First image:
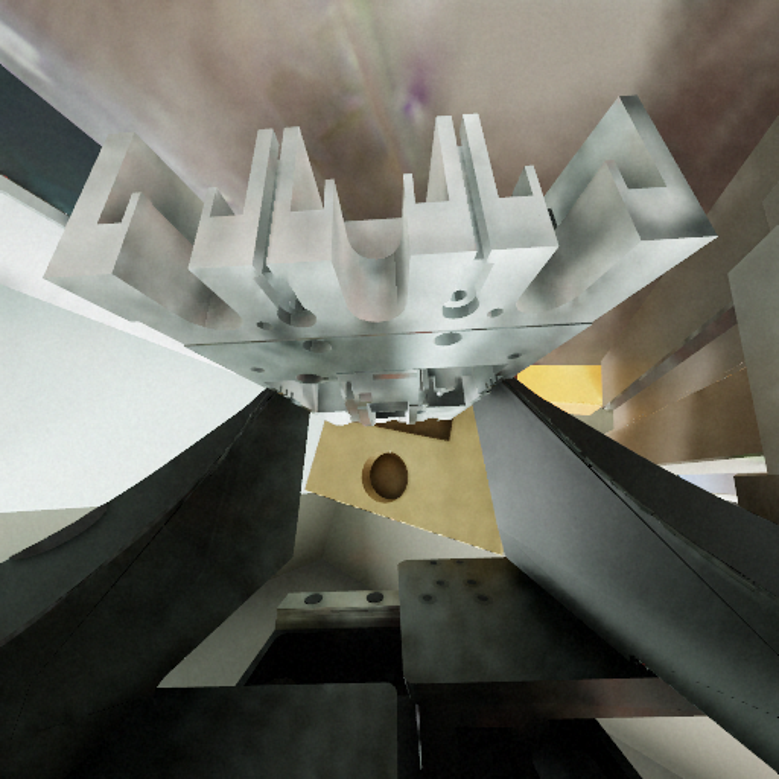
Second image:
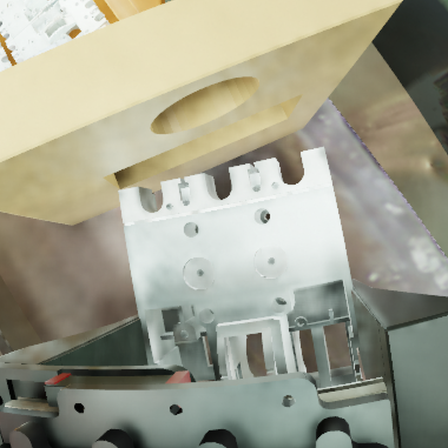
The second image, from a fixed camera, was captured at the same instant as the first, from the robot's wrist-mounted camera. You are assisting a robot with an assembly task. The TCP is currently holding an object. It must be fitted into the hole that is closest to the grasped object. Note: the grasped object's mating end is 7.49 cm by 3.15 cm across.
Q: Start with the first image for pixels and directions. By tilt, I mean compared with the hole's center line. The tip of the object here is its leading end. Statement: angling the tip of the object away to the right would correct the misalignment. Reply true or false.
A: true
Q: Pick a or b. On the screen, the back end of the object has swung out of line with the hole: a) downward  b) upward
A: a
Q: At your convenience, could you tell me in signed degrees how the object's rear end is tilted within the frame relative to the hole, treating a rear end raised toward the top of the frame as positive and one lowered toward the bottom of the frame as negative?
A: -3°
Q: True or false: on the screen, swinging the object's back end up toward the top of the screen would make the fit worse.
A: False
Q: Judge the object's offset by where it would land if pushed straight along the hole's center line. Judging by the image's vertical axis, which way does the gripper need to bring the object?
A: Down
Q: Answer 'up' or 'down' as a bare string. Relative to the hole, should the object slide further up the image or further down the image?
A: down
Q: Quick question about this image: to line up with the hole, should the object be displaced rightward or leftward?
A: It should be displaced rightward.
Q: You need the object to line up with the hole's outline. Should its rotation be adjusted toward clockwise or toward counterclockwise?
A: It should be adjusted toward clockwise.
